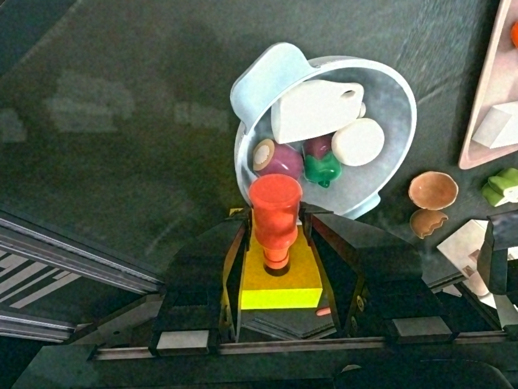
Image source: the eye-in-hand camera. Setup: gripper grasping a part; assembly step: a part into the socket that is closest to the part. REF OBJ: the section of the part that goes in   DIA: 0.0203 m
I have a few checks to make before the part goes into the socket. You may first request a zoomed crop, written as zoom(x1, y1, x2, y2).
zoom(210, 180, 340, 310)
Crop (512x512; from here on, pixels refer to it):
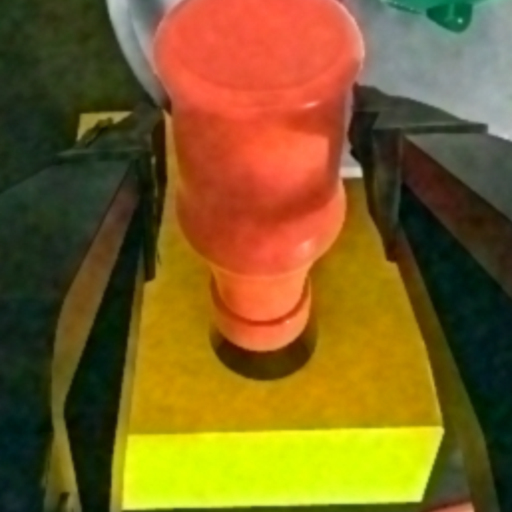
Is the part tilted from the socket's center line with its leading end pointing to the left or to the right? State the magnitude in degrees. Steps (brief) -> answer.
Leading end at (260,309)
50 mm back along its center line: (258,146)
If it were straight, that would be at (259,150)
The difference has a component of 1.6 px to the left
At about 5.91 px/mm, that's 1.6 / 5.91 = 0.3 mm
Its tail end leans asin(0.3 / 50) = 0° that way
So: 0 degrees
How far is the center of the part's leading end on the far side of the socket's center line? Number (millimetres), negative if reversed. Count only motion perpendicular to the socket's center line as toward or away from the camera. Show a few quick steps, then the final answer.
Leading end at (260,309), socket at (262,328)
Gap along the axis ≈ 4.3 mm
Pushed straight in, it lands at (260,320)
Its miss has a component of 8.0 px further from the camera
Scale that way ≈ 4.28 px/mm
Offset = 8.0 / 4.28 = 1.9 mm
So: 1.9
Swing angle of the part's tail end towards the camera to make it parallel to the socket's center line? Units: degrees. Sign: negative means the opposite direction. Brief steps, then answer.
Leading end at (260,309)
50 mm back along its center line: (258,146)
If it were straight, that would be at (259,150)
The difference has a component of 4.7 px further from the camera
At about 4.44 px/mm, that's 4.7 / 4.44 = 1.1 mm
Its tail end leans asin(1.1 / 50) = 1° that way, so its leading end points nearer to the camera
So: 1
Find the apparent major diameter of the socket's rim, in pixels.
110
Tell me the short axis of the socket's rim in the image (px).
99
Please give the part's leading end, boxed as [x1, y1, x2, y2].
[211, 268, 308, 353]
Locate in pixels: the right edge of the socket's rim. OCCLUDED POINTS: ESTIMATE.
(318,329)
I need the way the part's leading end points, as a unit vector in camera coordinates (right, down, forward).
[0.06, 0.75, 0.66]
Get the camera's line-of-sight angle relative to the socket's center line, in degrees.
30
